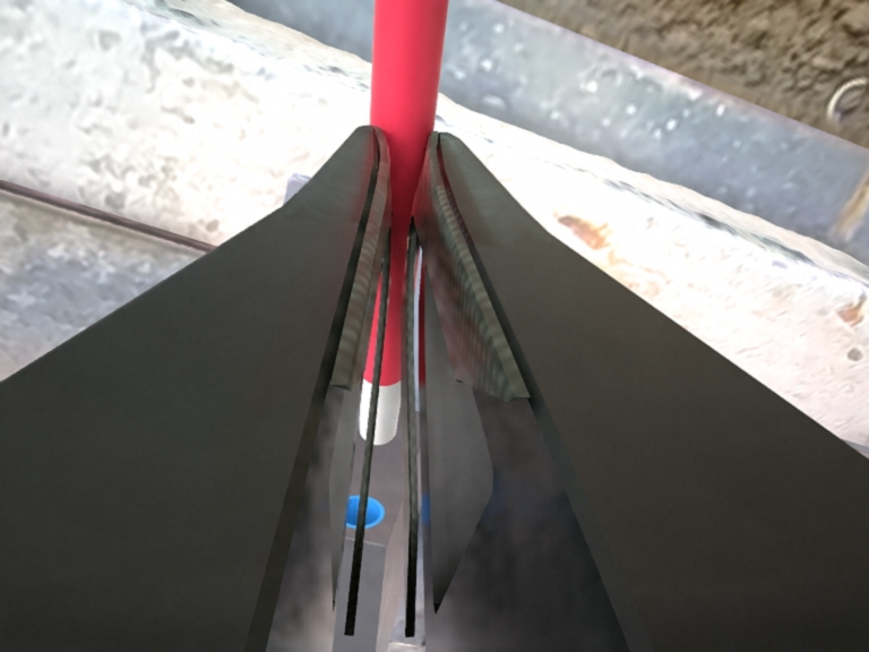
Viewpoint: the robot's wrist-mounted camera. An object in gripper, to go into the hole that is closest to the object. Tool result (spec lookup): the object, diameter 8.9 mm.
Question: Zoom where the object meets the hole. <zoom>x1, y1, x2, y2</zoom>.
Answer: <zoom>160, 260, 520, 620</zoom>
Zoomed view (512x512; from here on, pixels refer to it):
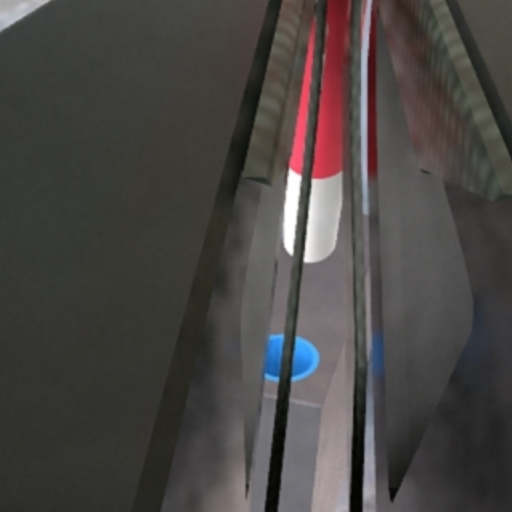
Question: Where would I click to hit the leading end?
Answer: (309, 244)
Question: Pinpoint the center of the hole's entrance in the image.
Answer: (283, 357)
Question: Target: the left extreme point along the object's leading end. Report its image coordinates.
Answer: (283, 242)
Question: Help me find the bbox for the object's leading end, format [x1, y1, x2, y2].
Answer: [283, 223, 335, 266]
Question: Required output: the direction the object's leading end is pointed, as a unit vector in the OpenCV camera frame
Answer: [-0.11, 0.72, 0.68]
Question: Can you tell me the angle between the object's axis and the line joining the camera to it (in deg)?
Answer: 37°
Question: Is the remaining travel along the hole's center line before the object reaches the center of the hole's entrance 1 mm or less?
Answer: no
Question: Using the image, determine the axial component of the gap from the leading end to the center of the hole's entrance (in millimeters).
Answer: 23.4 mm
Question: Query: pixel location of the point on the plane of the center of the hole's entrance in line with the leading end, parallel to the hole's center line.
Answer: (298, 368)
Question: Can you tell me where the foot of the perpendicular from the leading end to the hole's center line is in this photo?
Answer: (293, 234)
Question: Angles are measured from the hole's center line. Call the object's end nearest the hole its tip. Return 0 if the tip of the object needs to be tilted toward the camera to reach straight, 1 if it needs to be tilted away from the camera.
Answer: 0
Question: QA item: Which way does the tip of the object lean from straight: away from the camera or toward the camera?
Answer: The tip leans 21° away from the camera.
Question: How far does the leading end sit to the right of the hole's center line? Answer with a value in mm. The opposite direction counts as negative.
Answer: 2.6
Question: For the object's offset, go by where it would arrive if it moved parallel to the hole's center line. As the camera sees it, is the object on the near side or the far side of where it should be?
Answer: the near side
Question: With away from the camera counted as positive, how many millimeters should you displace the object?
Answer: 2.6 mm
